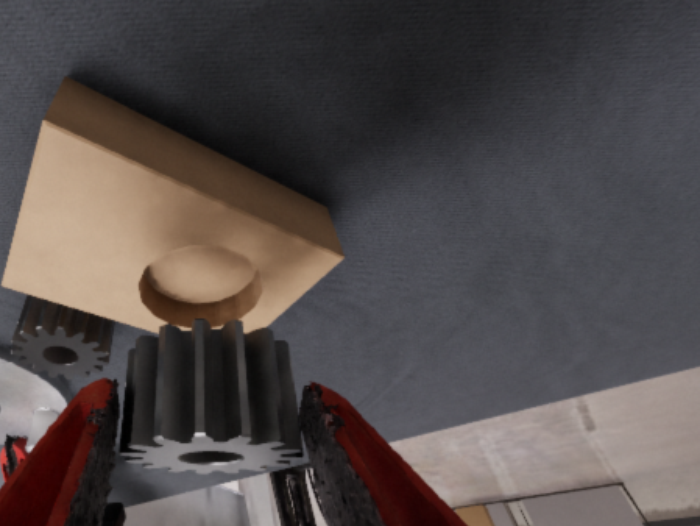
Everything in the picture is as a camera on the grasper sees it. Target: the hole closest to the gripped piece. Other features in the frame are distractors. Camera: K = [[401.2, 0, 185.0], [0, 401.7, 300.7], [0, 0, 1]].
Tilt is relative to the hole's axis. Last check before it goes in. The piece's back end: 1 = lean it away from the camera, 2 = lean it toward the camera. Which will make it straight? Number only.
2

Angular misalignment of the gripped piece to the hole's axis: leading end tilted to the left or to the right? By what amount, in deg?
Right, 0.8°

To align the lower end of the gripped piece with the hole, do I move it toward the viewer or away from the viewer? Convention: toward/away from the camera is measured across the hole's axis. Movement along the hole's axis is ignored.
Away

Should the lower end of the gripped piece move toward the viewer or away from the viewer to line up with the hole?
Away

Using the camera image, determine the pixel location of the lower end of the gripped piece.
x=208, y=357

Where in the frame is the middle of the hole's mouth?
x=200, y=291

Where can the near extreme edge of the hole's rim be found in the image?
x=198, y=244

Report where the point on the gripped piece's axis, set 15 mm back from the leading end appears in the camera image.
x=209, y=413

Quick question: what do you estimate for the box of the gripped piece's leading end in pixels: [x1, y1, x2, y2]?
[128, 317, 289, 385]

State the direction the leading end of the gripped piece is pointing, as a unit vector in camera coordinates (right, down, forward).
[0.01, -0.84, 0.53]

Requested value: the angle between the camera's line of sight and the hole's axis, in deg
48.2°

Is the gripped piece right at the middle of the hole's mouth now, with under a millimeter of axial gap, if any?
No

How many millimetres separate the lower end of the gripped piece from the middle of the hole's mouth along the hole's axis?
37 mm

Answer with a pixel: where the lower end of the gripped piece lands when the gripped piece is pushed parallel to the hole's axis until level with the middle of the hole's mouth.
x=205, y=261

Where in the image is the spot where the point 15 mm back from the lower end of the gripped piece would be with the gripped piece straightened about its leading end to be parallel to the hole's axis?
x=210, y=409
